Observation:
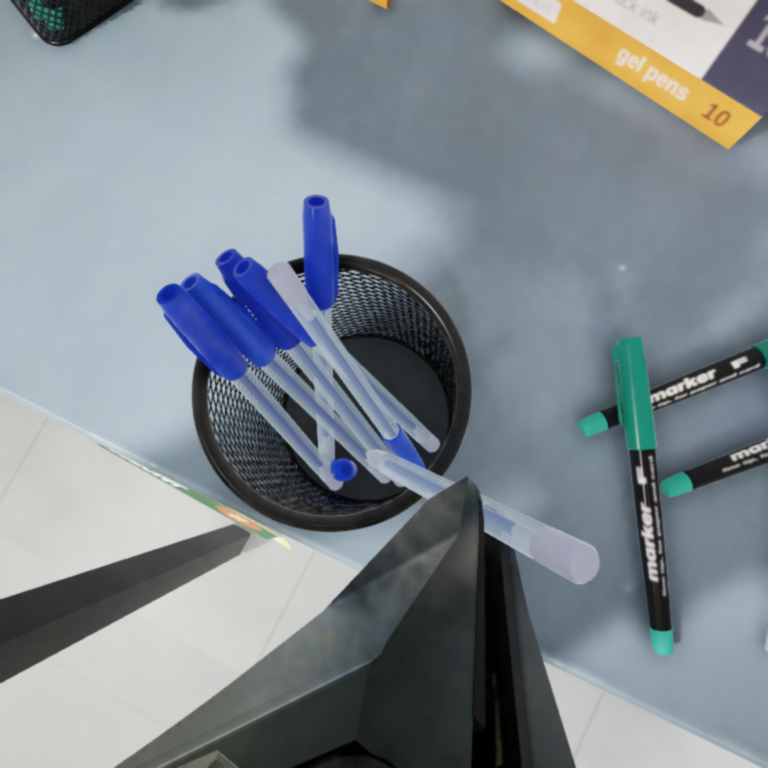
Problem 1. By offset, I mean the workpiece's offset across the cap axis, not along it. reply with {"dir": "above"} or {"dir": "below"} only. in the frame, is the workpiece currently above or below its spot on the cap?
{"dir": "above"}
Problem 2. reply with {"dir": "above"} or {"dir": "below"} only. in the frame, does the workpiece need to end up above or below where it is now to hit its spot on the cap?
{"dir": "below"}
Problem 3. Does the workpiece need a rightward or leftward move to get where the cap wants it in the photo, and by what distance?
Leftward, 10.2 mm
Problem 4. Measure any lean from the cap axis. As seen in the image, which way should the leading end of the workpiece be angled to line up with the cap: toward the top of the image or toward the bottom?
bottom
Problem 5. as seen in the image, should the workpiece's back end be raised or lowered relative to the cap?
it should be raised.
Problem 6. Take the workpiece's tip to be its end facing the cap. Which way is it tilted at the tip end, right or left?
left
